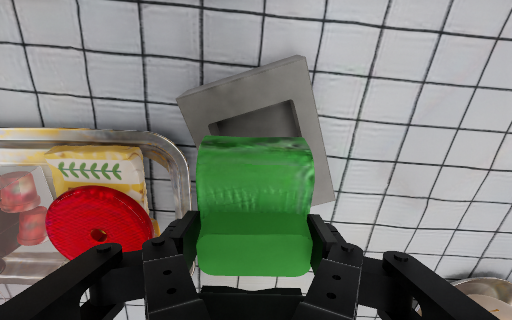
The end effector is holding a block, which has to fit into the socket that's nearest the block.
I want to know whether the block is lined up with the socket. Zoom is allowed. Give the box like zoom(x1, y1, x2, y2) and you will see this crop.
zoom(130, 50, 380, 300)
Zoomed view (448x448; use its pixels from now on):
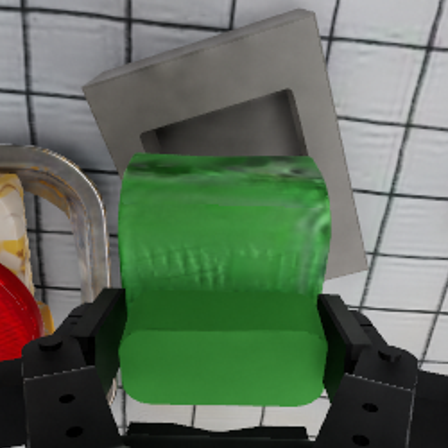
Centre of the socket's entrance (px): (235, 181)
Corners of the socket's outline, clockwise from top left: (137, 134), (292, 86), (325, 224), (188, 261)
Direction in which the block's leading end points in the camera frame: [0.00, -0.40, 0.92]
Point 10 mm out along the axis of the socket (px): (236, 190)
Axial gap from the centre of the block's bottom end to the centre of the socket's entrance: 34.9 mm
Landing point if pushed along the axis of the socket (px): (220, 195)
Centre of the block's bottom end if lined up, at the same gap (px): (238, 217)
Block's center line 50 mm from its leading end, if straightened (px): (221, 317)

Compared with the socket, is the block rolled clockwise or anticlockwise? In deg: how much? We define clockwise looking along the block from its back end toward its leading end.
Clockwise, 18.3°

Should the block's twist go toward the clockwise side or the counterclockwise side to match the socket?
counterclockwise

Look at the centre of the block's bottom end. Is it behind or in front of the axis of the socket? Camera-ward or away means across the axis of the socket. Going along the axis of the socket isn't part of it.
Behind

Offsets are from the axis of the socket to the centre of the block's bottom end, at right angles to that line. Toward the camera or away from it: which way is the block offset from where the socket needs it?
Away
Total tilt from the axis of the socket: 1.1°
